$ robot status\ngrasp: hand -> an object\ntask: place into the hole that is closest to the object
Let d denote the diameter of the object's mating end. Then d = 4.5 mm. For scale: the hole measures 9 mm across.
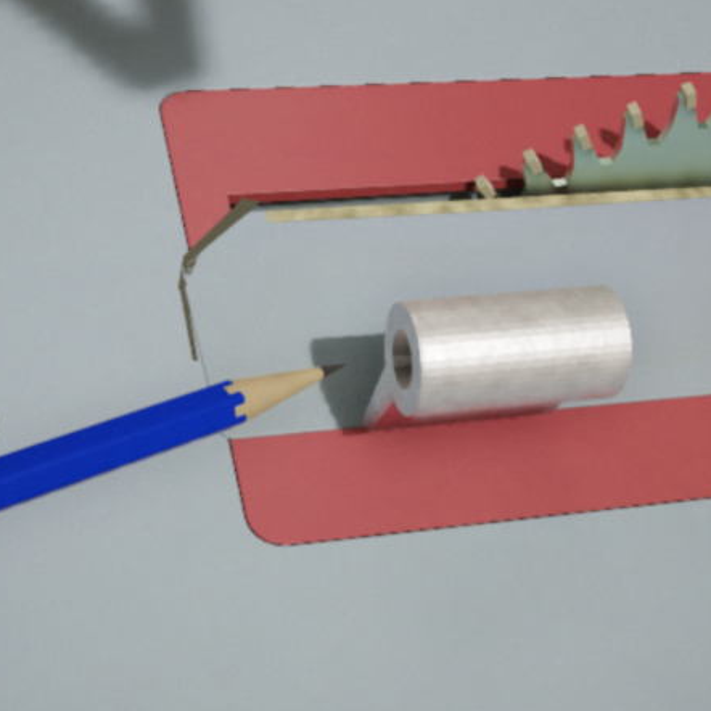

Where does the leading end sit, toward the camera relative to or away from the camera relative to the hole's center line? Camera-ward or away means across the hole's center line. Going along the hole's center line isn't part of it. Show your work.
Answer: Leading end at (344, 364), hole at (402, 359)
Gap along the axis ≈ 10.1 mm
Pushed straight in, it lands at (411, 358)
Its miss has a component of 9.8 px toward the camera
Scale that way ≈ 2.16 px/mm
Offset = 9.8 / 2.16 = 4.5 mm
=> Toward

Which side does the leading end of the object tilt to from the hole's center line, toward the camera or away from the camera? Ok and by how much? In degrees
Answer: Away, 22°

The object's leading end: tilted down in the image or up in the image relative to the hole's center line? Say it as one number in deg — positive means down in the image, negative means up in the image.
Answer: -11

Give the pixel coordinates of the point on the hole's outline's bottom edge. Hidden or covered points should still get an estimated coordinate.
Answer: (405, 390)

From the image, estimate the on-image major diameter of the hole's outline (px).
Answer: 61 px

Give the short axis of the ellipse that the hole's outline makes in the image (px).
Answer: 19 px

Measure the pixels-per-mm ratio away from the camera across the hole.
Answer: 2.1

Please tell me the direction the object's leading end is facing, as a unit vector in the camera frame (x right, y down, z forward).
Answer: [0.78, -0.25, 0.58]
